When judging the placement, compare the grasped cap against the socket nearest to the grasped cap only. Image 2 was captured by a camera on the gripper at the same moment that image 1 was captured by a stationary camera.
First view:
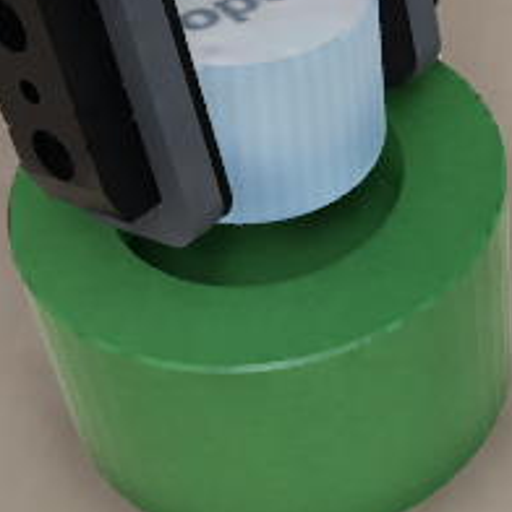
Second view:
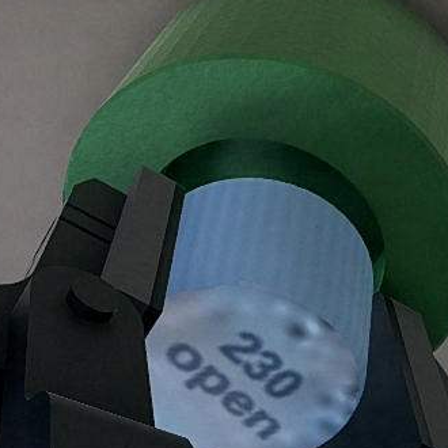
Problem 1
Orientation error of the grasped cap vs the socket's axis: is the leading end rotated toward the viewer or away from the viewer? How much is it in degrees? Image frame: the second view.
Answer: toward, 1°

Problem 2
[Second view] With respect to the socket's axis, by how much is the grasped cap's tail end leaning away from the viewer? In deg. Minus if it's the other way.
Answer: 1

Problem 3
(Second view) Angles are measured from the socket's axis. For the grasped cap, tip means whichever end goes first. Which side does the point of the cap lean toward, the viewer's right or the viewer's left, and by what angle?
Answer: The viewer's left, 7°

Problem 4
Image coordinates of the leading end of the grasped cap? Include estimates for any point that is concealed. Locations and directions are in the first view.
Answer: [250, 139]

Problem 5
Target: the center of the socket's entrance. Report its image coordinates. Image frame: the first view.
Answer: [255, 175]

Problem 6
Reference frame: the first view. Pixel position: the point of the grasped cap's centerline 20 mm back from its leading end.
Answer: [238, 4]

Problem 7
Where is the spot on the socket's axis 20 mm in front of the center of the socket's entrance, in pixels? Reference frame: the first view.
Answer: [231, 55]

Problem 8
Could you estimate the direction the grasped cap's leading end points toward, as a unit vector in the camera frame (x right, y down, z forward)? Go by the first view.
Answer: [0.02, 0.73, 0.68]

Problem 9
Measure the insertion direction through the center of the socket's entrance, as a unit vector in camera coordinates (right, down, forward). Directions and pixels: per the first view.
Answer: [0.09, 0.66, 0.74]

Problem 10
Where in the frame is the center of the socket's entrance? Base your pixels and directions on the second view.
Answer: [259, 249]

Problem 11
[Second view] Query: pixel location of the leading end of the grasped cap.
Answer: [257, 270]

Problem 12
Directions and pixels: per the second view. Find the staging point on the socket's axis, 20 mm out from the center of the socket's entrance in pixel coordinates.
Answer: [227, 332]

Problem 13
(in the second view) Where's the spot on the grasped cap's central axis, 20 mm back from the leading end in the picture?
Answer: [240, 366]

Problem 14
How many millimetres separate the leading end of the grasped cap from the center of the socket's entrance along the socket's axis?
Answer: 5.3 mm

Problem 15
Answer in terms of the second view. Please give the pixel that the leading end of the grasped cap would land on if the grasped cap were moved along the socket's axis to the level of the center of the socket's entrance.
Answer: [265, 249]

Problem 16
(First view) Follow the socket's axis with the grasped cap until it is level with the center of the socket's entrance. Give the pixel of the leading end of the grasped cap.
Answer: [256, 170]
